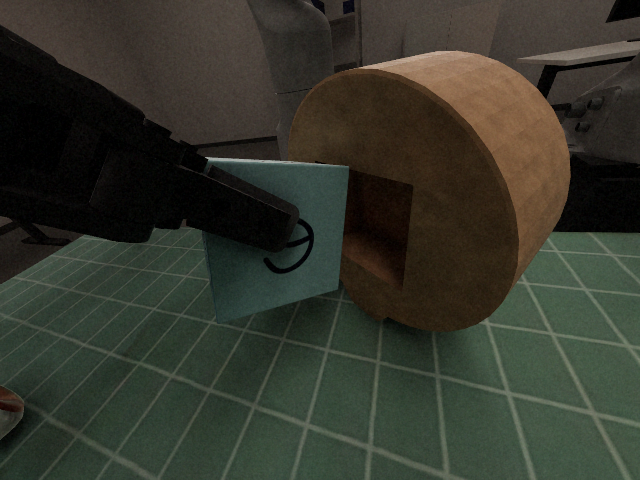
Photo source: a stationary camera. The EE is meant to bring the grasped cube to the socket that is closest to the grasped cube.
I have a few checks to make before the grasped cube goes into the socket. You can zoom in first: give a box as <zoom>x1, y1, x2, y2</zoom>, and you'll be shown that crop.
<zoom>210, 120, 450, 360</zoom>
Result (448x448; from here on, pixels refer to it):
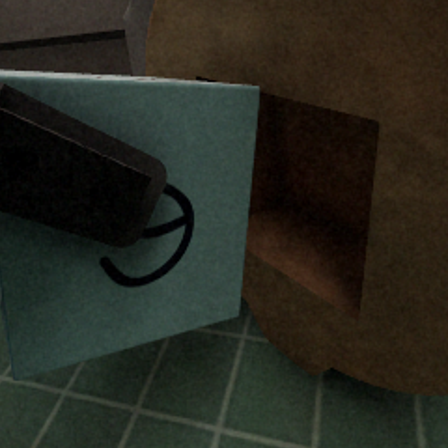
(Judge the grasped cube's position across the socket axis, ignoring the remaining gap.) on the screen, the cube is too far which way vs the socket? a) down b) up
b
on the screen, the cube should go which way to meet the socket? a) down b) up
a
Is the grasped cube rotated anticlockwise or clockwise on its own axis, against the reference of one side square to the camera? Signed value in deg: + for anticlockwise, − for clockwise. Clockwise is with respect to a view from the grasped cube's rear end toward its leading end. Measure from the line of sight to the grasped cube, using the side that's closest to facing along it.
-17
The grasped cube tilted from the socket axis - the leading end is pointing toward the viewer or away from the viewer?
away
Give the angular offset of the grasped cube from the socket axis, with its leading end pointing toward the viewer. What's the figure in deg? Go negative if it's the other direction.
-6
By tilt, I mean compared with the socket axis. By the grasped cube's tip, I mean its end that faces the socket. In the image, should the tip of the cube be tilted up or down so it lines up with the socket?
up
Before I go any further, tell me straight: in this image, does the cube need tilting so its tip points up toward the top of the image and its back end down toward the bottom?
Yes
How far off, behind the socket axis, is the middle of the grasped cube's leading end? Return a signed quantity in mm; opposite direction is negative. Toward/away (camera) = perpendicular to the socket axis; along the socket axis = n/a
17.6
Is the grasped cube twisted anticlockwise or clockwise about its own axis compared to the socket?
anticlockwise
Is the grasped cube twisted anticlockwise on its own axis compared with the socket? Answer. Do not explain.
yes
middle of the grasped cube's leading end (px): (193, 184)
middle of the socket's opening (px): (275, 196)
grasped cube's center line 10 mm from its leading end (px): (168, 186)
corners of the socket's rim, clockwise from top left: (195, 75), (379, 121), (358, 321), (223, 234)
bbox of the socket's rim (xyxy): [195, 75, 379, 321]
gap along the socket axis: 15.4 mm
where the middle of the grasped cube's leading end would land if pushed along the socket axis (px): (225, 166)
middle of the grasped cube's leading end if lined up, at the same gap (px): (241, 218)
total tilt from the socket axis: 21°
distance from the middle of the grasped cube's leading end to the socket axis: 25.3 mm
